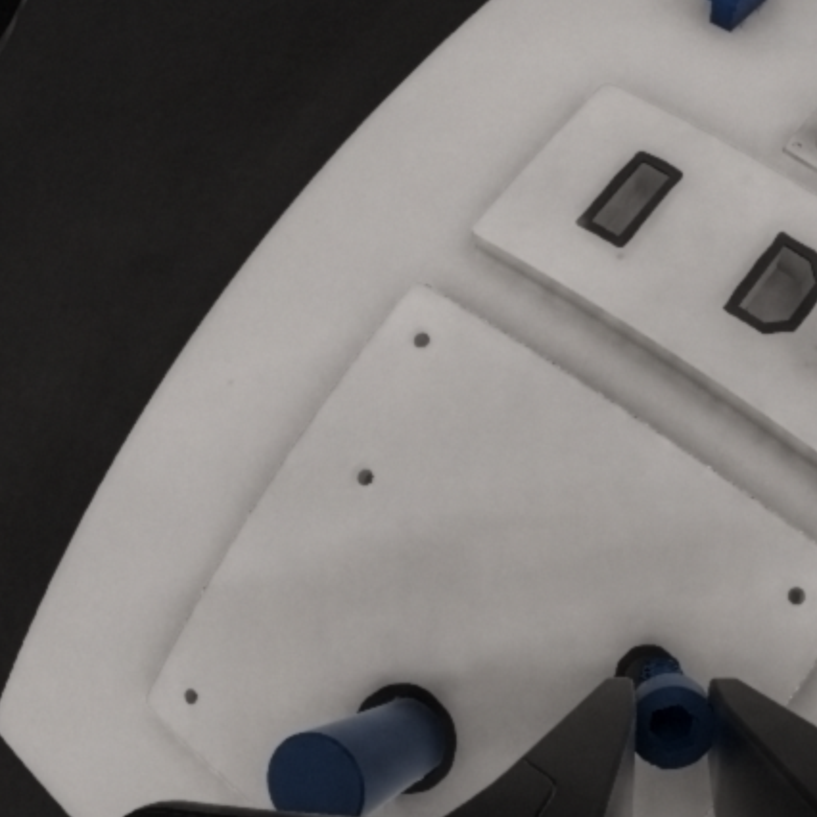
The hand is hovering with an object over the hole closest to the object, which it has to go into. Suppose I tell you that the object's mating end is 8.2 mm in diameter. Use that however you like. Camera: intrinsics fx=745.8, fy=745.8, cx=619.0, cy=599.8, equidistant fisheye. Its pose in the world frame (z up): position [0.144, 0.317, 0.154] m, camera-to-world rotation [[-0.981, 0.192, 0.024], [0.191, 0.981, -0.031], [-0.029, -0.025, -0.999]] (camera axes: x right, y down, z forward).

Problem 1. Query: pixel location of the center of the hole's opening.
(648, 679)

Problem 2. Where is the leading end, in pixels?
(660, 679)

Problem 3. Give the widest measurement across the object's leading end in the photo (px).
45

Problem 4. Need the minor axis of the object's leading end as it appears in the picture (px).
43

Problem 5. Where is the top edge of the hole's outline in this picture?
(648, 655)

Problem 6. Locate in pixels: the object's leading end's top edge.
(661, 656)

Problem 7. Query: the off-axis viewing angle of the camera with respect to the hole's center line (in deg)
5

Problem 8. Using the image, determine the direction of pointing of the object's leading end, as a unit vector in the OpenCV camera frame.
[0.00, -0.15, 0.99]

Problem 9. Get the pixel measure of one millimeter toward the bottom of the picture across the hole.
5.3

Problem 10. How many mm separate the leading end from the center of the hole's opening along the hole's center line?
Can't tell exactly from nearly end-on: roughly 0 to 11 mm. A side view would help.

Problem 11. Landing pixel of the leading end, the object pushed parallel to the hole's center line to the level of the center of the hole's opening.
(660, 677)

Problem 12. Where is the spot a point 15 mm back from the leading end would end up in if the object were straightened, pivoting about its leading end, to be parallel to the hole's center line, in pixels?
(663, 686)

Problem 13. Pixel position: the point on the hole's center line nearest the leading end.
(648, 681)

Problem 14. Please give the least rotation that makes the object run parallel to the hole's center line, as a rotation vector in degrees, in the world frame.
[10, 0, 0]

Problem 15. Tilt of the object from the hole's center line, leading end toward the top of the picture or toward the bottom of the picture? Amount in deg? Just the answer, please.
10° up

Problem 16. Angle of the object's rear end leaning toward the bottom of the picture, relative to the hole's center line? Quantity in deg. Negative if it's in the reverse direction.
10

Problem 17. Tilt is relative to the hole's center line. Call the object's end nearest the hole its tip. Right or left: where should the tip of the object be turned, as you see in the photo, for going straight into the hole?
right

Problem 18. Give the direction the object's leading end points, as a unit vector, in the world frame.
[0.00, -0.18, -0.98]

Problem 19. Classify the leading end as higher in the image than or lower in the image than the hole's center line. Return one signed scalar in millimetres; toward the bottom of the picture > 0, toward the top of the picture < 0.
-0.4

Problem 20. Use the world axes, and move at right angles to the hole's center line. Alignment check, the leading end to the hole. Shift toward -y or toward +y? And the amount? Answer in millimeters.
0.0 mm
